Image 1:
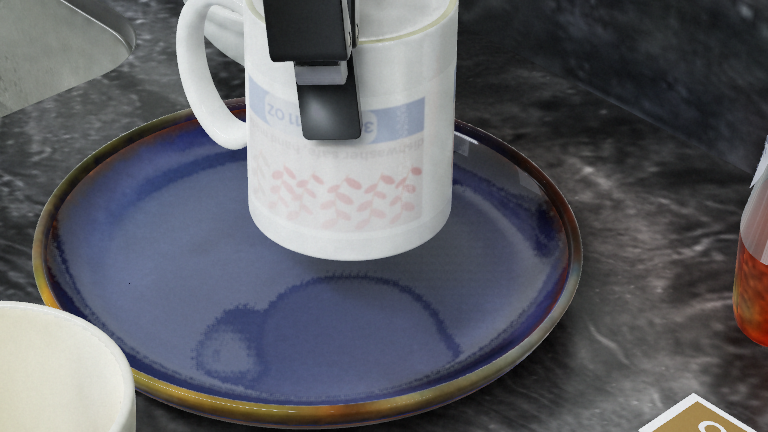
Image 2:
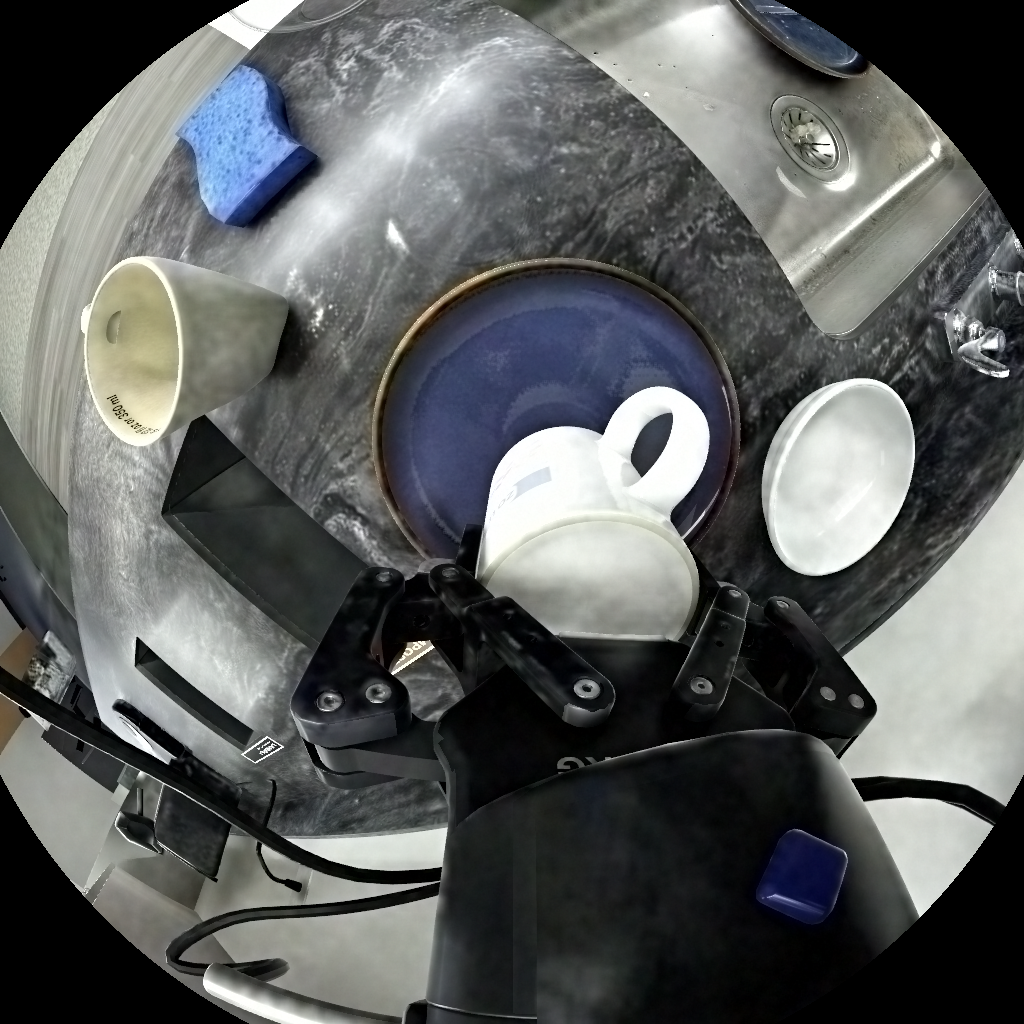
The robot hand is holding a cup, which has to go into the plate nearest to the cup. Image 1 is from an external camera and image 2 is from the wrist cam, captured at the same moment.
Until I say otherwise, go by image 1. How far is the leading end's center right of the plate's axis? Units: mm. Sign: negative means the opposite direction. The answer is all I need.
+16
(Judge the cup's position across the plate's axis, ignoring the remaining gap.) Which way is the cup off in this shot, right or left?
It's off to the right.
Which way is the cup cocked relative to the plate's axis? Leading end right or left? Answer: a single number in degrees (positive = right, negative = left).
0
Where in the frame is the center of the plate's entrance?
(309, 234)
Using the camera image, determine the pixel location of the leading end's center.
(350, 204)
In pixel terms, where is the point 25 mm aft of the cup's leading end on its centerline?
(350, 151)
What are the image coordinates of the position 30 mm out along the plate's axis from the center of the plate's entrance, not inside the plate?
(309, 172)
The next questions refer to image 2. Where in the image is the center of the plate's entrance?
(561, 460)
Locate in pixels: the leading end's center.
(564, 497)
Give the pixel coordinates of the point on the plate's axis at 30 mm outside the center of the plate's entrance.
(566, 481)
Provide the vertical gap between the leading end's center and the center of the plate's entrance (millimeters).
14 mm
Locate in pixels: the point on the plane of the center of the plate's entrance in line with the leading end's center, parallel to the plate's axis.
(562, 487)
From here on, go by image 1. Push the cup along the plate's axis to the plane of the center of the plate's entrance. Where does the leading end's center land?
(349, 233)
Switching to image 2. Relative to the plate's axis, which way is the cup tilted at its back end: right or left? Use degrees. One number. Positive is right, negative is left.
+1
